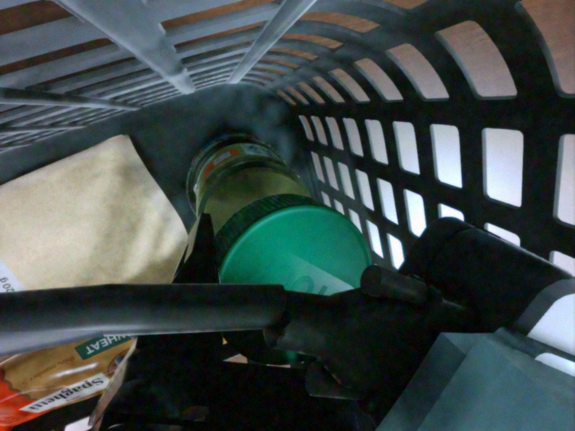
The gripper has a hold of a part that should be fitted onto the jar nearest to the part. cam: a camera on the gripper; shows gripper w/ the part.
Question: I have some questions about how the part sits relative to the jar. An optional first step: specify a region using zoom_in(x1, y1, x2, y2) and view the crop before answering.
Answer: zoom_in(120, 100, 440, 420)
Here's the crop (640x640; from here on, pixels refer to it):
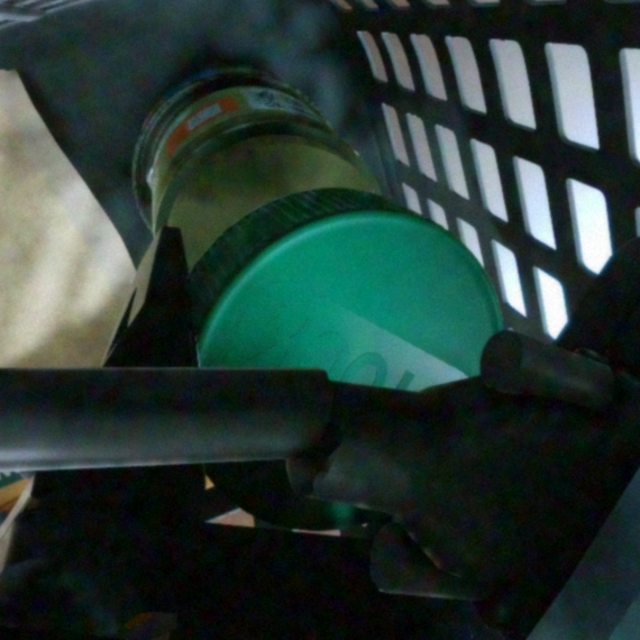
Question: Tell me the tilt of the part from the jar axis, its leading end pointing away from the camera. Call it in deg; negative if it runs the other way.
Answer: 5.9
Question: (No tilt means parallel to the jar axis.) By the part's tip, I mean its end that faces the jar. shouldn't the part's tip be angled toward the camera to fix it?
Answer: yes
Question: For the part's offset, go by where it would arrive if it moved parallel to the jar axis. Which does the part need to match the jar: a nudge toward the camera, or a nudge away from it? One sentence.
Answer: It needs a nudge toward the camera.
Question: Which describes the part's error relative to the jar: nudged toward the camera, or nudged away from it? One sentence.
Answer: It's nudged away from the camera.
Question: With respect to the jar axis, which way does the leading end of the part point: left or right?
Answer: Left
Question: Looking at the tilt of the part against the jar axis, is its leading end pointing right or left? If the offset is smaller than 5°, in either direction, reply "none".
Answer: Left
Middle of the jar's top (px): x=282, y=253
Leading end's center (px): x=324, y=340
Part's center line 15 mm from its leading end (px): x=349, y=368
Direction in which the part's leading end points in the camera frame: [-0.35, -0.21, 0.91]
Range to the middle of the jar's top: 17.6 cm
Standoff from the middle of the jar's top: 38.5 mm
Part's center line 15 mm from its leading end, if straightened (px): x=341, y=379
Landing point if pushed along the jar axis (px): x=292, y=266
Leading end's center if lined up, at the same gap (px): x=312, y=324
